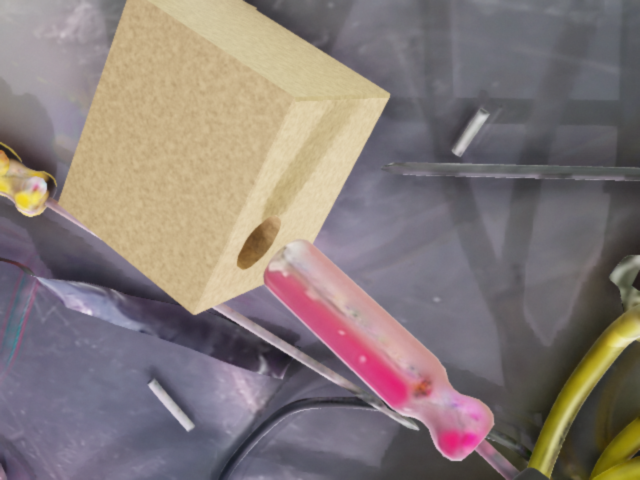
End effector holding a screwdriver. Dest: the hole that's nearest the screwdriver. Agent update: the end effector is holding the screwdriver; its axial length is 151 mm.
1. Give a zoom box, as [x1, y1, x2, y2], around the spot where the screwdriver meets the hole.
[210, 70, 600, 460]
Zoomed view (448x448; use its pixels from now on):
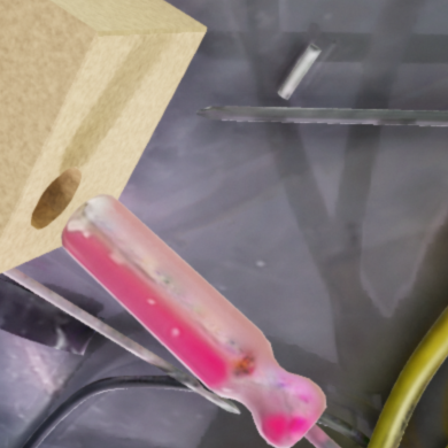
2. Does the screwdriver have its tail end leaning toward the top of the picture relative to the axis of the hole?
no
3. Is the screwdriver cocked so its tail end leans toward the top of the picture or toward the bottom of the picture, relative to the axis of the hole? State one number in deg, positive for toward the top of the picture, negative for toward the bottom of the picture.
-6
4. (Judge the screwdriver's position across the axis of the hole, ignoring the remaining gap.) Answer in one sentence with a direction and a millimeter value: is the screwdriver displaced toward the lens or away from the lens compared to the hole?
It is displaced 5.0 mm toward the lens.
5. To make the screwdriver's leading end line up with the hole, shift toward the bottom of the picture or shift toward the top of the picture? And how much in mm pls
0.3 mm down
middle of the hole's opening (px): (56, 198)
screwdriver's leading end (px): (78, 212)
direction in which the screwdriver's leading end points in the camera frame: [-0.71, -0.64, 0.29]
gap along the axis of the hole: 8.2 mm
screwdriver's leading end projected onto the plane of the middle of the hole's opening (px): (51, 192)
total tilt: 6°
